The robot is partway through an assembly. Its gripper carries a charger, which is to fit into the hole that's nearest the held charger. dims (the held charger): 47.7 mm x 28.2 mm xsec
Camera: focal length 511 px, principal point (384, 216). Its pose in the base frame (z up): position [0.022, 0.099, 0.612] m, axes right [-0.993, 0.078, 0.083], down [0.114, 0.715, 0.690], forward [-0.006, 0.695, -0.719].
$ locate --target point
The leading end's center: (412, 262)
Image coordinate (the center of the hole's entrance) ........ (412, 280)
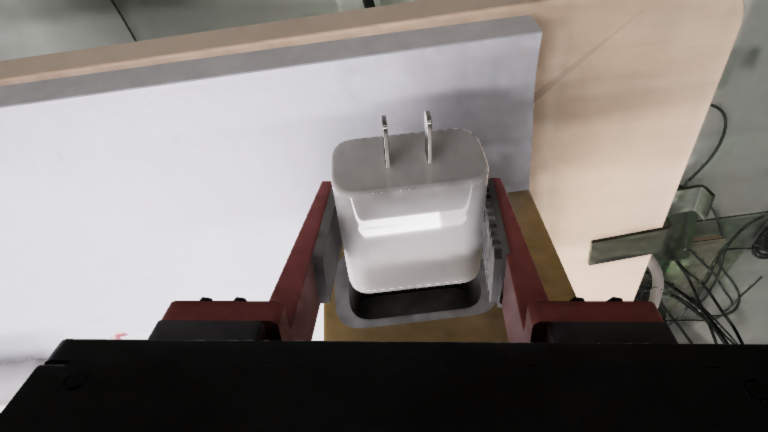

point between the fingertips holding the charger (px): (410, 204)
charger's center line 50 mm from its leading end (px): (407, 154)
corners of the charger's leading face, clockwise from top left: (348, 242), (466, 229), (482, 283), (351, 298)
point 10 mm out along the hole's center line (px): (411, 264)
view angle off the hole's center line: 38.5°
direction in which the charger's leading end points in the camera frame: [0.07, 0.72, 0.69]
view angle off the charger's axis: 41.0°
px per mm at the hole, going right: 2.5
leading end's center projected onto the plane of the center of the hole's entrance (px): (413, 287)
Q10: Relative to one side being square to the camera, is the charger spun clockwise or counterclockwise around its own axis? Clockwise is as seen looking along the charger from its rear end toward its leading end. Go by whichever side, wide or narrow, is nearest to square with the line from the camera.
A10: counterclockwise
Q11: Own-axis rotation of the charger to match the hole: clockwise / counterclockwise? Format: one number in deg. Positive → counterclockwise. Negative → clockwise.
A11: -0.1
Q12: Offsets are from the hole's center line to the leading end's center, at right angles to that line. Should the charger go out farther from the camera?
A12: Yes
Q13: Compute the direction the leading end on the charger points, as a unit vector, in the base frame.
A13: [0.01, 1.00, 0.01]
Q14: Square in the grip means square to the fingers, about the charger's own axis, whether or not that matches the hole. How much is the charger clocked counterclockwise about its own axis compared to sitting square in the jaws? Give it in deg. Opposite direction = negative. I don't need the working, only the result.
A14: 7.8
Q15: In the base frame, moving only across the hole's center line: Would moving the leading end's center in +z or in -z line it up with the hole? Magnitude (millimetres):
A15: -z, 3.5 mm
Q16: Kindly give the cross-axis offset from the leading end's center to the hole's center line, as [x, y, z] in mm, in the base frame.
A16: [-0.1, 0.0, -3.5]
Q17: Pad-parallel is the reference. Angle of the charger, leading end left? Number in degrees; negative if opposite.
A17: -0.3
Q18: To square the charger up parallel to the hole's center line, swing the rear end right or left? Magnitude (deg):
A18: left, 0.5°
